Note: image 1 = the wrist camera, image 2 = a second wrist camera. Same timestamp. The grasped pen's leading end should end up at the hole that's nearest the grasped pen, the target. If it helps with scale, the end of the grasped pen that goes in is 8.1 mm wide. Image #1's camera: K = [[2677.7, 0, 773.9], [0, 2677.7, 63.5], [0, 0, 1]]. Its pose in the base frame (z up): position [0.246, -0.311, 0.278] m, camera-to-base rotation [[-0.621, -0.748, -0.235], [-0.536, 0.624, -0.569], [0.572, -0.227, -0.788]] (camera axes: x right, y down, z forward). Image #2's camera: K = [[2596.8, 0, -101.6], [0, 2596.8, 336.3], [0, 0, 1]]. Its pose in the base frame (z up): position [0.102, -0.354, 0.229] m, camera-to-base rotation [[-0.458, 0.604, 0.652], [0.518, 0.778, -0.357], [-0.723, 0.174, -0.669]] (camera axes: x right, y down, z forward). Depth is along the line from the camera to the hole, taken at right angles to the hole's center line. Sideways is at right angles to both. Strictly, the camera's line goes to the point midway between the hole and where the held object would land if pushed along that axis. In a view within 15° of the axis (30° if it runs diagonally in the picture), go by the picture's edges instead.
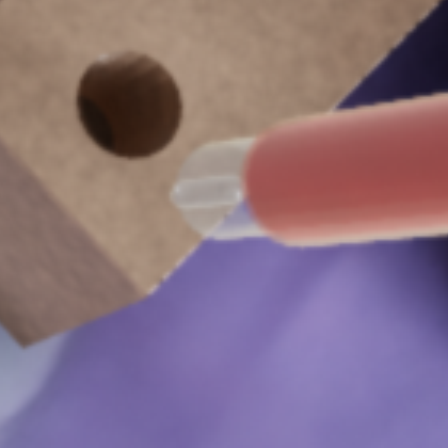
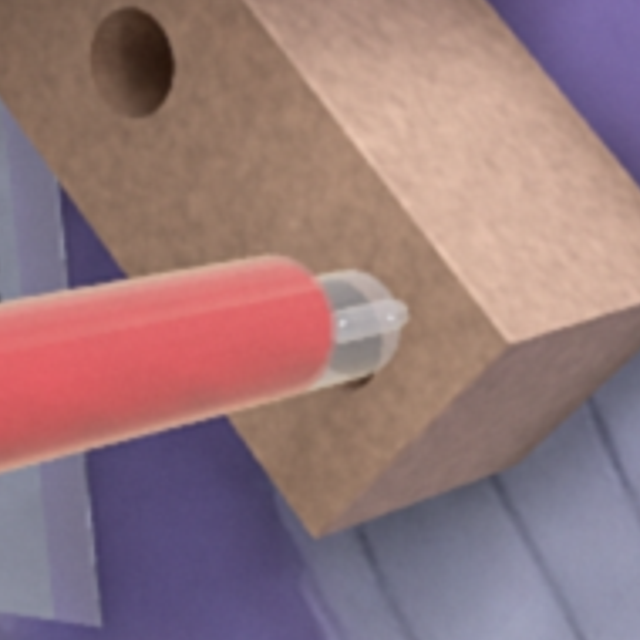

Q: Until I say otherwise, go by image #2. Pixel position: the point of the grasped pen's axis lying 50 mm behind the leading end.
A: [16, 400]
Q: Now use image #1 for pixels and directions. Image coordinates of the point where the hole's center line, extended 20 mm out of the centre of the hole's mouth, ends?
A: [224, 51]
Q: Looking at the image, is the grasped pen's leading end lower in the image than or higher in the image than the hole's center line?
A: Lower
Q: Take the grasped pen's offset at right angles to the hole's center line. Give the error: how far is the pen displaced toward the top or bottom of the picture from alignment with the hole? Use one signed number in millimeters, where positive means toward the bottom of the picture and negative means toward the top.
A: +8.9 mm
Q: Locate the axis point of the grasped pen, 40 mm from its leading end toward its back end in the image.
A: [426, 163]
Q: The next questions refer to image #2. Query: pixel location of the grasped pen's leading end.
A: [400, 312]
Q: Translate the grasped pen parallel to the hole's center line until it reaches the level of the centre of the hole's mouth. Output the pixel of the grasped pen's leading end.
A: [419, 307]
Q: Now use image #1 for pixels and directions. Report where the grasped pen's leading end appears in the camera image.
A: [178, 195]
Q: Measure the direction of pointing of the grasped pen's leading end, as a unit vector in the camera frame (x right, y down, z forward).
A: [-0.63, 0.10, 0.77]
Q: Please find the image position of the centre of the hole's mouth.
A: [129, 104]
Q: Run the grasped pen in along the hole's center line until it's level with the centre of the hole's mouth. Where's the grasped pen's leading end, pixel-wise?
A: [166, 201]
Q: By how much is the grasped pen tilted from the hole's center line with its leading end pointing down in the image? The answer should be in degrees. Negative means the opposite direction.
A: -8
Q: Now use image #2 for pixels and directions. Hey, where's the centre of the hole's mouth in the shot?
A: [333, 335]
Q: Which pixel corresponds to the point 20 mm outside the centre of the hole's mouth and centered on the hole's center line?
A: [172, 381]
